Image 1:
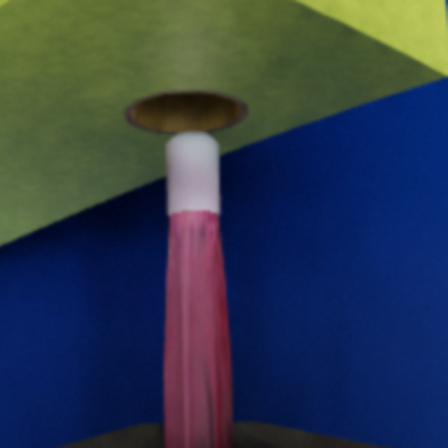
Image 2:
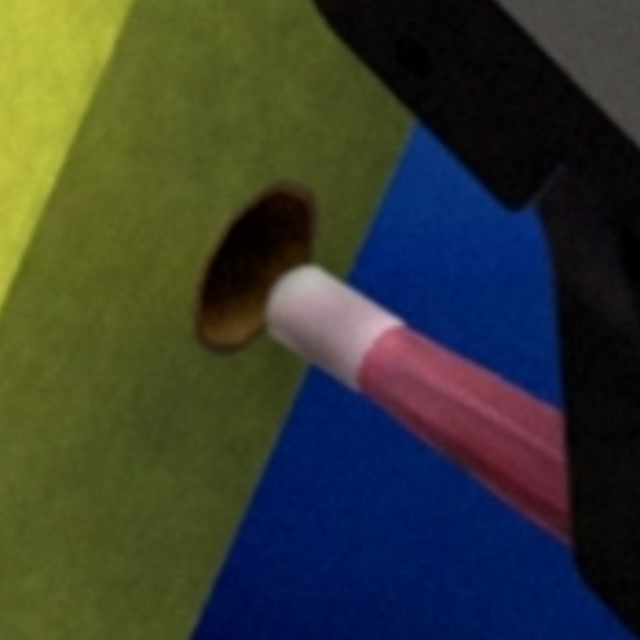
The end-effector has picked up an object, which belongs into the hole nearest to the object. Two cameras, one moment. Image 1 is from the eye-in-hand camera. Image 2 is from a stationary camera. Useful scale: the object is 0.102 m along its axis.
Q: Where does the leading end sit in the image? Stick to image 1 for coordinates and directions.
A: (192, 134)
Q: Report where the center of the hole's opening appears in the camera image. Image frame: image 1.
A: (186, 113)
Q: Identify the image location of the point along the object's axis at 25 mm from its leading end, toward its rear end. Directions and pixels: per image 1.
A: (197, 386)
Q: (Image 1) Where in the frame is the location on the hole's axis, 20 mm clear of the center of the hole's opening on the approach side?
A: (192, 312)
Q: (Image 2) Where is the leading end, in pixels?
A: (281, 293)
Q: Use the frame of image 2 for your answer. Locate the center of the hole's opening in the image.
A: (255, 267)
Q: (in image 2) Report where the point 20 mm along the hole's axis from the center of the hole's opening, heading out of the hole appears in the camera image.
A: (501, 404)
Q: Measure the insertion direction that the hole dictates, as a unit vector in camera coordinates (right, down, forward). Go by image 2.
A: [-0.76, -0.42, 0.50]
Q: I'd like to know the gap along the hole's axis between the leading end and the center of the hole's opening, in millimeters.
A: 1.6 mm
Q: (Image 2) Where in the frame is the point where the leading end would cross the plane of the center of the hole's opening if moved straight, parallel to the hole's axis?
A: (262, 282)
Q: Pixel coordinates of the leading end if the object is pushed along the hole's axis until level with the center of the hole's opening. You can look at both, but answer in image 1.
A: (191, 119)
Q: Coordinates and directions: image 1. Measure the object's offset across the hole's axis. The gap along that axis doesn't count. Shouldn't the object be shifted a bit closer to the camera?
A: Yes
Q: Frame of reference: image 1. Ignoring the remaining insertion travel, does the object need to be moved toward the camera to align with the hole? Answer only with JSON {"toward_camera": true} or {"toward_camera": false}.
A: {"toward_camera": true}
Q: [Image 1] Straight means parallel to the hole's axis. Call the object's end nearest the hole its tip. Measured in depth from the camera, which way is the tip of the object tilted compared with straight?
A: Toward the camera
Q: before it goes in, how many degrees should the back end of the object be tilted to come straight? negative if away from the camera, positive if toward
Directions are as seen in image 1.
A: +5.3°
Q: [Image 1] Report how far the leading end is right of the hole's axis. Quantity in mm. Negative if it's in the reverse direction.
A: 0.5
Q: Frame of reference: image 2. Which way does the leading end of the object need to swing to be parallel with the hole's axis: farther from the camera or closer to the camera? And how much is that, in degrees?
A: Farther, 4.0 degrees
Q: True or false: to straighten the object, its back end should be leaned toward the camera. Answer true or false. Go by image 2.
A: true
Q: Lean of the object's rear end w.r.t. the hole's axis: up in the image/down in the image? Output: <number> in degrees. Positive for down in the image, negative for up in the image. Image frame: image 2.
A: 3.6
